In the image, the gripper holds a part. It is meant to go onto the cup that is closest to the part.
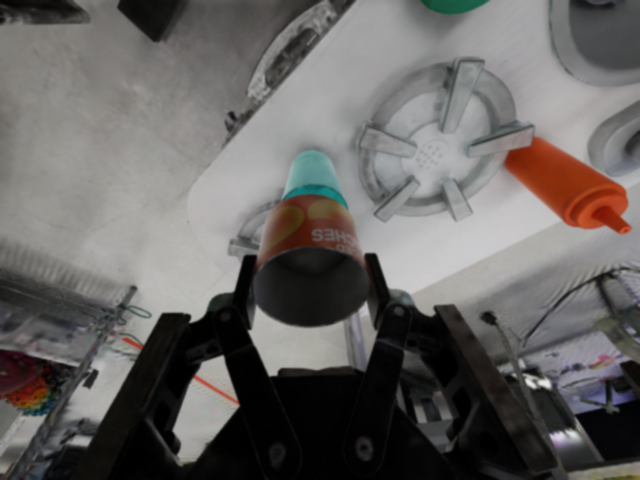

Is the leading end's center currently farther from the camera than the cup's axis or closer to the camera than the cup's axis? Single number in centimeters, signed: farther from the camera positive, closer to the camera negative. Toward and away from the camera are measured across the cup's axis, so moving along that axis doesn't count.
1.3
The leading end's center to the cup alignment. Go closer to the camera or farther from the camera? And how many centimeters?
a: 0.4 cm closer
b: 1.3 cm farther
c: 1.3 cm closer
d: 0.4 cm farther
c
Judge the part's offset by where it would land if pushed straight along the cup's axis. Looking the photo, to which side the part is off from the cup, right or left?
Left
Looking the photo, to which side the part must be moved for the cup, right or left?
Right
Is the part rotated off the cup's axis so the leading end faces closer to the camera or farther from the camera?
Farther
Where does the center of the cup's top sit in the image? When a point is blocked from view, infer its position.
[313, 215]
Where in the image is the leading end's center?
[309, 234]
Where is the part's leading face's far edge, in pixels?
[310, 267]
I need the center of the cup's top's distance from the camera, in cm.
18.7 cm
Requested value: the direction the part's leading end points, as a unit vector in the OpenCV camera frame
[-0.05, -0.60, 0.80]
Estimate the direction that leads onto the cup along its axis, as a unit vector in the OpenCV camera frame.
[-0.04, -0.65, 0.76]
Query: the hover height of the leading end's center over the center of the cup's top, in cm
0.5 cm
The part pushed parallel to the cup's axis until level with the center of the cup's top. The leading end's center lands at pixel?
[309, 229]
